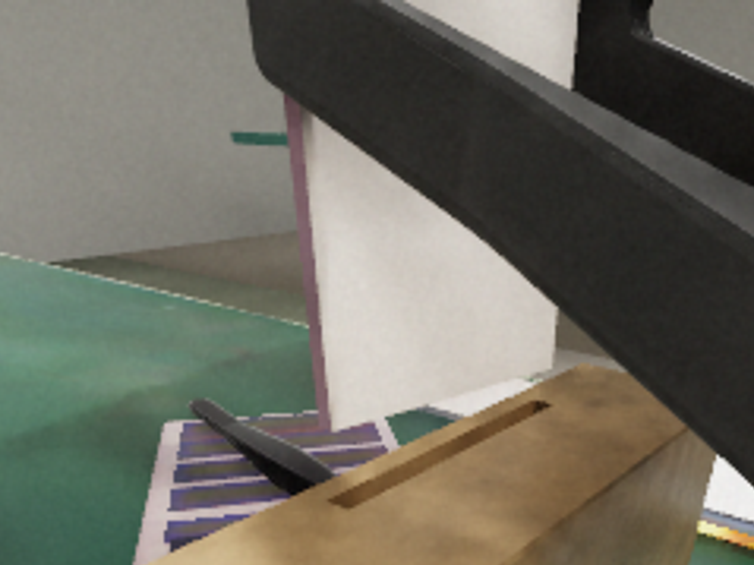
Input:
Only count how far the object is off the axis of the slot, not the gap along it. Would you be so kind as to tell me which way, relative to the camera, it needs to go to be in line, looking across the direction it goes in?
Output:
Toward the camera

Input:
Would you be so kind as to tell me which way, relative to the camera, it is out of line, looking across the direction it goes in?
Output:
Away from the camera

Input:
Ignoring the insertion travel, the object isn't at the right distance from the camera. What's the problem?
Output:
It's too far from the camera.

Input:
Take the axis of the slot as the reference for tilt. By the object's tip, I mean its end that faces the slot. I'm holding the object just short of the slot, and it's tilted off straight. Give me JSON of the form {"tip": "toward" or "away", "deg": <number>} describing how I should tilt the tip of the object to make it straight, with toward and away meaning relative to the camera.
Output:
{"tip": "away", "deg": 3}

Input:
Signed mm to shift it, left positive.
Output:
-1 mm

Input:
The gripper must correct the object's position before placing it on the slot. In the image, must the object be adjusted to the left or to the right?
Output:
To the right

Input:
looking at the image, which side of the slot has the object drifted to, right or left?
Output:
left
